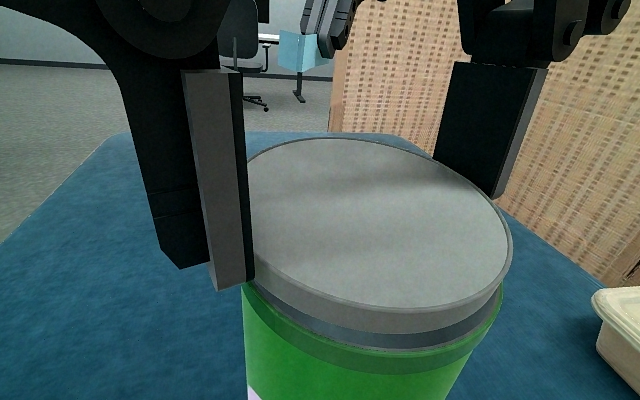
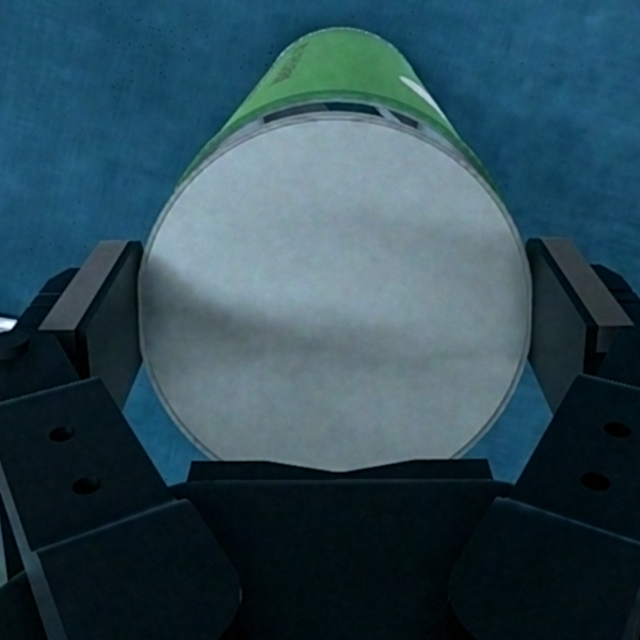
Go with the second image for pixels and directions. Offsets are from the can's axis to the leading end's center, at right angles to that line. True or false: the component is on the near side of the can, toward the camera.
False

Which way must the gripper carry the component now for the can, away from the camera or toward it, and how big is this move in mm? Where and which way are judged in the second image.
Toward the camera, 3.7 mm.

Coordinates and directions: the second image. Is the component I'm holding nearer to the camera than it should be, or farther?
It's farther than it should be.

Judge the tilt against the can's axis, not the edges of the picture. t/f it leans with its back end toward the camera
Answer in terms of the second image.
true

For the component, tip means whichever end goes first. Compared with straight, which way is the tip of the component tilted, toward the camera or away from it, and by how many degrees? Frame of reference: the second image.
Away from the camera, 5°

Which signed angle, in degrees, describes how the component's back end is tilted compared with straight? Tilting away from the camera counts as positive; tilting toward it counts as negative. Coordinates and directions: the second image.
-5°
